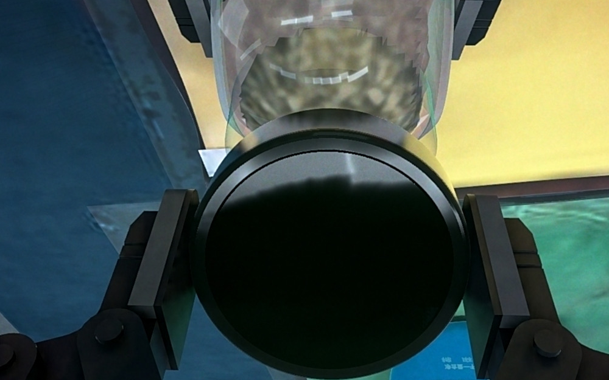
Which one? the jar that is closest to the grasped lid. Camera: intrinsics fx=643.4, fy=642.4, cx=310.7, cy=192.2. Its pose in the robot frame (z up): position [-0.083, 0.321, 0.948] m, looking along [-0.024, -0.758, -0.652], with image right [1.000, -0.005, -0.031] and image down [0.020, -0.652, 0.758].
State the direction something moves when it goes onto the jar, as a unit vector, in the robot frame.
[0.00, 0.00, -1.00]

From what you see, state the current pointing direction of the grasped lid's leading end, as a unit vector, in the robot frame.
[0.02, -0.46, -0.89]

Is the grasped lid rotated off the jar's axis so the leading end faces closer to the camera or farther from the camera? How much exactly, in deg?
27 degrees farther

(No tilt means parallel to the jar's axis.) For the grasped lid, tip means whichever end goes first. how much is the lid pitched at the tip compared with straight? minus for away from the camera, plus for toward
-27°

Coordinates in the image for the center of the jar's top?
x=330, y=125

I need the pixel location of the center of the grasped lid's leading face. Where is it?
x=329, y=232

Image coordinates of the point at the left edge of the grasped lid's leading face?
x=202, y=229

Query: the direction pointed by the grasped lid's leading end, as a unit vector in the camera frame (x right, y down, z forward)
[0.05, -0.37, 0.93]

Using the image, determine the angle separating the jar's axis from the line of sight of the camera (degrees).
43

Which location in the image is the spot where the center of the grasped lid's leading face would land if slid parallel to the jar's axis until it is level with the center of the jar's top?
x=331, y=124
